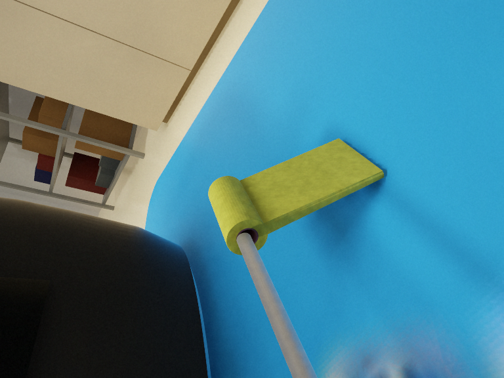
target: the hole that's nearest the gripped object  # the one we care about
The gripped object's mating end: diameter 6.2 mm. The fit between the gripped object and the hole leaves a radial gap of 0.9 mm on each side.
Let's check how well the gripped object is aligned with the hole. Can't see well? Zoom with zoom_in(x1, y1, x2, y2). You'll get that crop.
zoom_in(200, 220, 300, 320)
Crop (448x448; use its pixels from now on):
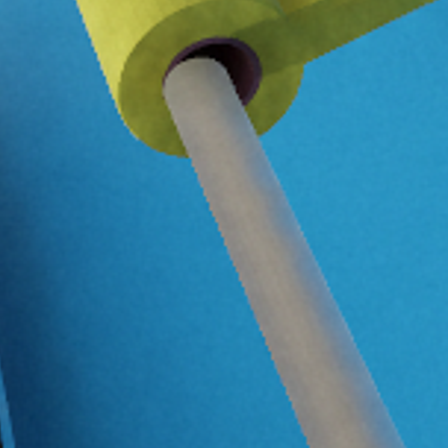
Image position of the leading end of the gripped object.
(194, 82)
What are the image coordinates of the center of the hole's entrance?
(212, 80)
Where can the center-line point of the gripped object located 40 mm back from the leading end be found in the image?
(340, 411)
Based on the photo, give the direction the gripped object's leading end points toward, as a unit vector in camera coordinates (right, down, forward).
[-0.27, -0.47, 0.84]
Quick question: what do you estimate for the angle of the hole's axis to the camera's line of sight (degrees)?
38 degrees
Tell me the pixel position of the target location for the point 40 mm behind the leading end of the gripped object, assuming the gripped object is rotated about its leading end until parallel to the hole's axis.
(342, 407)
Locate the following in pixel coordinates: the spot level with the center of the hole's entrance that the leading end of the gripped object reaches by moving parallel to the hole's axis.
(190, 74)
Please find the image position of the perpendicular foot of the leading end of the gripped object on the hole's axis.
(216, 88)
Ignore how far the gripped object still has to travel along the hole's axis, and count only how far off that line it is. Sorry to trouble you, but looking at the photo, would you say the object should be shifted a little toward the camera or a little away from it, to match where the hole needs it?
away
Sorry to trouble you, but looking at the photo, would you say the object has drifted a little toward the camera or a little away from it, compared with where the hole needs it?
toward
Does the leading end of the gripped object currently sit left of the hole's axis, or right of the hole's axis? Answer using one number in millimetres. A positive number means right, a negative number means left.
-1.5
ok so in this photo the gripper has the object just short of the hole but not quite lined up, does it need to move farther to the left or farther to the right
farther to the right
